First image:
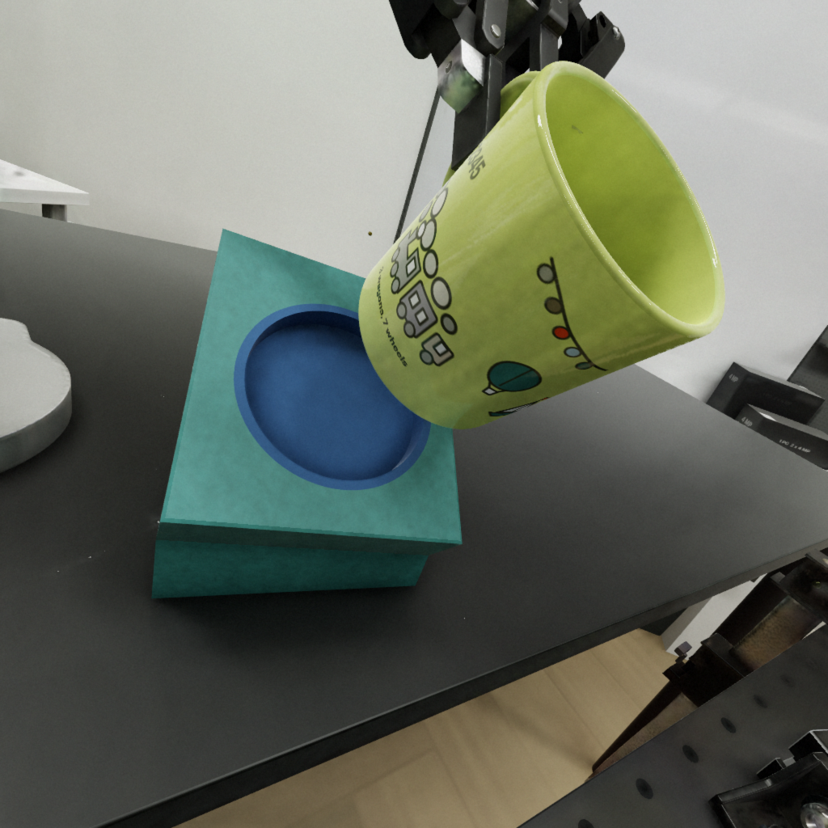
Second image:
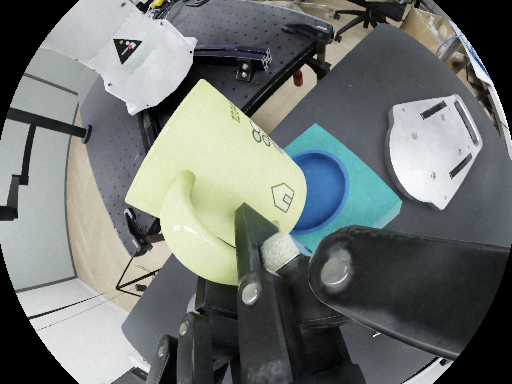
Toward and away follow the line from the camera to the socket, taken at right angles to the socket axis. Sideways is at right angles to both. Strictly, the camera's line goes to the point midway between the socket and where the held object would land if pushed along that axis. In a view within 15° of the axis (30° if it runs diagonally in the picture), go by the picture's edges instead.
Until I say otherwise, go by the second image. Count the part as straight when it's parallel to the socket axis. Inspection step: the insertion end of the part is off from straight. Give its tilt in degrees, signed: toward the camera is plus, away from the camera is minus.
7°
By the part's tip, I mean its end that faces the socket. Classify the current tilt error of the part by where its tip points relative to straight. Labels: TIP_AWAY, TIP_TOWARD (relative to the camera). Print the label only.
TIP_TOWARD
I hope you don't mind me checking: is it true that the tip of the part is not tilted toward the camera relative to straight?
No
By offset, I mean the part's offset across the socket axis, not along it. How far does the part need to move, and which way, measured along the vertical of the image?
34.1 mm toward the top
